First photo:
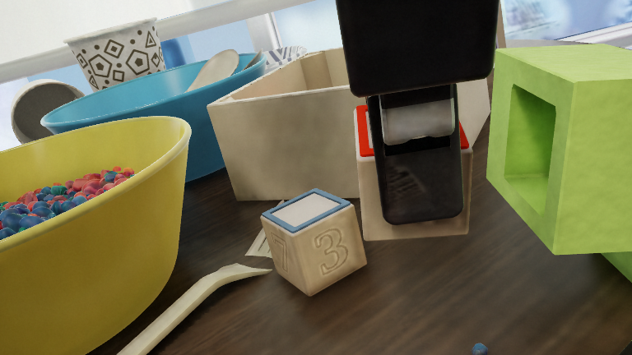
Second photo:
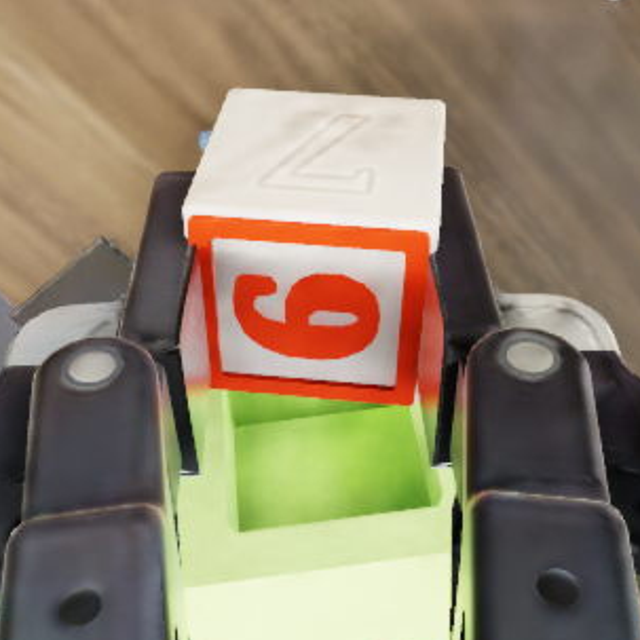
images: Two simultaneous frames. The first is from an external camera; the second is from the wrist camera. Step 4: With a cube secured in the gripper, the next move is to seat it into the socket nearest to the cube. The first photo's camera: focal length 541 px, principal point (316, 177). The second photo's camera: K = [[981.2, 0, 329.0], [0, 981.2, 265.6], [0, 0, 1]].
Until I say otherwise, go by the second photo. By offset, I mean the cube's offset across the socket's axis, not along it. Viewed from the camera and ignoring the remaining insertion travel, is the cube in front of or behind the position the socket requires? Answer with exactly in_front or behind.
behind

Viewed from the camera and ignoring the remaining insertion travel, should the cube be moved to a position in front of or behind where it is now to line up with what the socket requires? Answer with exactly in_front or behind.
in_front
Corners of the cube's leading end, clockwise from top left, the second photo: (237, 254), (428, 268), (420, 412), (196, 392)
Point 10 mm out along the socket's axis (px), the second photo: (321, 390)
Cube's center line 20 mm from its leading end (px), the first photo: (392, 169)

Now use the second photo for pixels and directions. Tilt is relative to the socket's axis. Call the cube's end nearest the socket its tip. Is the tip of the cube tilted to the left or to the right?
The tip is tilted to the left.

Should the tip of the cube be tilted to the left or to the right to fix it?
The tip should be tilted to the right.
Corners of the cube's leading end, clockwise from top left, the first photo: (452, 95), (474, 147), (469, 236), (450, 177)
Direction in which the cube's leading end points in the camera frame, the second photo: [0.00, 0.78, 0.63]

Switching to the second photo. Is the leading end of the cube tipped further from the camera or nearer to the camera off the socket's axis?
Nearer

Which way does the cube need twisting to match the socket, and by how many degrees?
Counterclockwise, 13°

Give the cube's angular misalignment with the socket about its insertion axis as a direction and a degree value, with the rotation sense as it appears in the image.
clockwise 13 deg
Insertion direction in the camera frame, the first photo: [1.00, -0.05, 0.01]
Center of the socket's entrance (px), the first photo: (526, 147)
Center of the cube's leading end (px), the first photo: (460, 164)
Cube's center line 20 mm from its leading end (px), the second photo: (320, 215)
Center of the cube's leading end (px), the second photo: (321, 326)

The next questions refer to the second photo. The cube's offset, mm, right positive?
0.9 mm

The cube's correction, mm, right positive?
-0.9 mm
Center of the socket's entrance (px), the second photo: (325, 432)
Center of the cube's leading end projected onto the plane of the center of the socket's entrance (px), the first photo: (523, 161)
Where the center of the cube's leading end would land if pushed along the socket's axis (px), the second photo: (329, 407)
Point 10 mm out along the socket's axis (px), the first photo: (492, 148)

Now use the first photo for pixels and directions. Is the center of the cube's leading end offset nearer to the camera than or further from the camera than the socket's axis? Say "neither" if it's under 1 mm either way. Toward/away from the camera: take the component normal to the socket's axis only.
Further

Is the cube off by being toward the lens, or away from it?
Away from the lens, 2.6 mm.
